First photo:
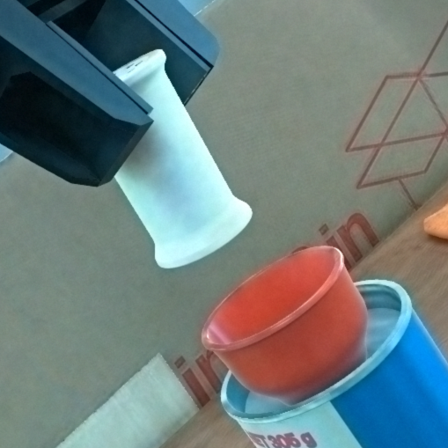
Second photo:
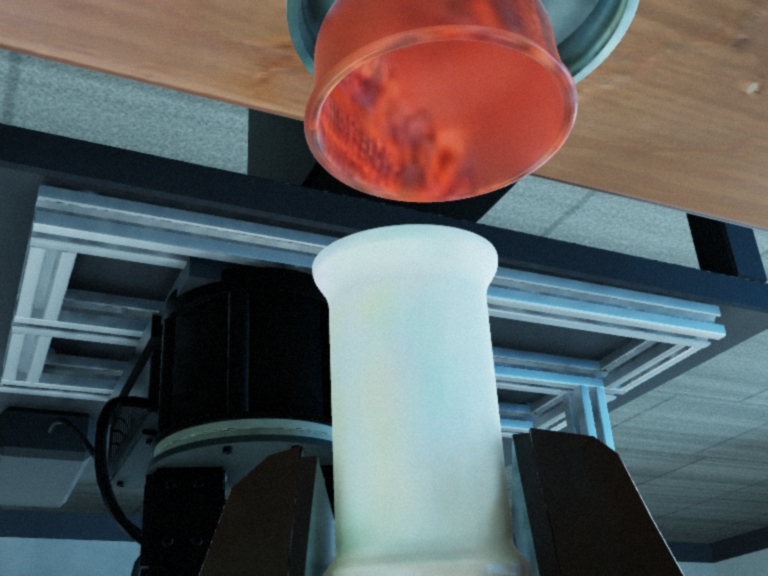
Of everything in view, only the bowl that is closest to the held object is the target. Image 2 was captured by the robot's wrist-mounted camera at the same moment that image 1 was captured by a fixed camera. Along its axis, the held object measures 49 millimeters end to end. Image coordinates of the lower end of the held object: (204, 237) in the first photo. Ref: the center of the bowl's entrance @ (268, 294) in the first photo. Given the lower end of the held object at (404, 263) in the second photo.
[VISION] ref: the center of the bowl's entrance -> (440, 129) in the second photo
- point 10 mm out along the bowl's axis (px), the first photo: (249, 267)
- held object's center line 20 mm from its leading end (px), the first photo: (168, 175)
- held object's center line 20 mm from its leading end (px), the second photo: (413, 385)
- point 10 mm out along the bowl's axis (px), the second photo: (446, 177)
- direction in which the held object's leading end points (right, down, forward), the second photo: [-0.05, -0.93, 0.37]
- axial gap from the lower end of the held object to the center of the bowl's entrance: 26.1 mm
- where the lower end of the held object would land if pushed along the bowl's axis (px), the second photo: (394, 131)
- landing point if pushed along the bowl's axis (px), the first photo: (256, 311)
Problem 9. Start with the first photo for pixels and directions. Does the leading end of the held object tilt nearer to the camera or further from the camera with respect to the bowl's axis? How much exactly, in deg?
4° further
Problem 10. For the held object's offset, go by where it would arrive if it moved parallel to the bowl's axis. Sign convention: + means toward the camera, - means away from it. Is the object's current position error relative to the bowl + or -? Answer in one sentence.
The error is +.
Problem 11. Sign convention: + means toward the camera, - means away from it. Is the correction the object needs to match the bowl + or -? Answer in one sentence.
The correction is -.
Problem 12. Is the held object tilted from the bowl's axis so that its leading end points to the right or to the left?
left
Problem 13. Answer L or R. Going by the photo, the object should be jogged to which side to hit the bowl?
R
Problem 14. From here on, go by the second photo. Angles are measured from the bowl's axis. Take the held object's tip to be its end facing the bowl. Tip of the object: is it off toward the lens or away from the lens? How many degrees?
Toward the lens, 6°
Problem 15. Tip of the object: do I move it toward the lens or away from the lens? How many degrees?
Away from the lens, 6°
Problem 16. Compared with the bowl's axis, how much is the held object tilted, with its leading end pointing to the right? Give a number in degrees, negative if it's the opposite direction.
1
